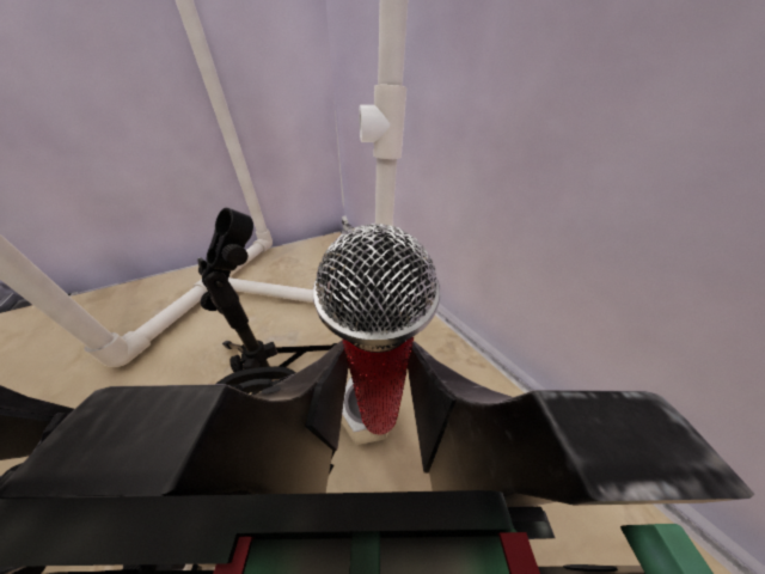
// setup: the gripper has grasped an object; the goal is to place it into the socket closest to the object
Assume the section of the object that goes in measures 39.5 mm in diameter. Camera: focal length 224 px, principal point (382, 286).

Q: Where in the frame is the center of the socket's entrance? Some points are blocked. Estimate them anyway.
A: (366, 399)
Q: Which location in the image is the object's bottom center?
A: (379, 414)
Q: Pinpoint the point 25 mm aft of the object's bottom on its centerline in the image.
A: (379, 408)
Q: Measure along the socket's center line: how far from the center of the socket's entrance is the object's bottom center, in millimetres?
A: Unclear at this size: about 0 to 29 mm. A closer look would help.
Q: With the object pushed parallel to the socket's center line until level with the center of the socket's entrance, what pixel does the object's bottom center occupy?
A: (379, 417)
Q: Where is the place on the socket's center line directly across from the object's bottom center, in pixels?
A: (366, 396)
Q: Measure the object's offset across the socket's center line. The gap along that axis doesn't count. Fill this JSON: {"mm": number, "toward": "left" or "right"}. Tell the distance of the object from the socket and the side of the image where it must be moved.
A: {"mm": 13.9, "toward": "left"}
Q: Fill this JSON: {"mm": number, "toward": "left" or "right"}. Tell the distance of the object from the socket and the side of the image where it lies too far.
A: {"mm": 13.9, "toward": "right"}
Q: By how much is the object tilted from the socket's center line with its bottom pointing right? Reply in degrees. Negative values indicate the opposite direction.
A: 1.0
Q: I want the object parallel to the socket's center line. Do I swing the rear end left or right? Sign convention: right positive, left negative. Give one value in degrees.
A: 1.0
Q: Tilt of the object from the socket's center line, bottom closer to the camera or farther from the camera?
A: Farther
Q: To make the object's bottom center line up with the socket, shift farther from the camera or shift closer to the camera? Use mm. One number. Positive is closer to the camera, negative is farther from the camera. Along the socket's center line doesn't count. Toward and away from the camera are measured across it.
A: -20.4
